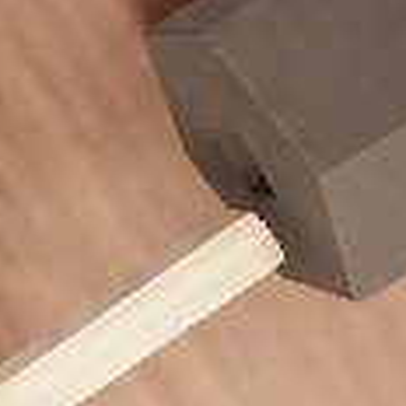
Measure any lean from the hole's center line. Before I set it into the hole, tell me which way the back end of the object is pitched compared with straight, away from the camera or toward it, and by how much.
Toward the camera by 6°
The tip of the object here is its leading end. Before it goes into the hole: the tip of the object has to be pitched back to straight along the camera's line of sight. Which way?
Toward the lens
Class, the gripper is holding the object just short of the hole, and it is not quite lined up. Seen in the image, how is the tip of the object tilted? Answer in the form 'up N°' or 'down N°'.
up 3°
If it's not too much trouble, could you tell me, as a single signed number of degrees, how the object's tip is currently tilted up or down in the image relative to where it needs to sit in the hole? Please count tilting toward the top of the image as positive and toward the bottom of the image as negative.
+3°
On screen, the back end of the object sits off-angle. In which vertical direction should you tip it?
Up
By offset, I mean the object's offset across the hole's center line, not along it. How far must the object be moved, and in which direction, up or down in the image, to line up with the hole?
6.6 mm up
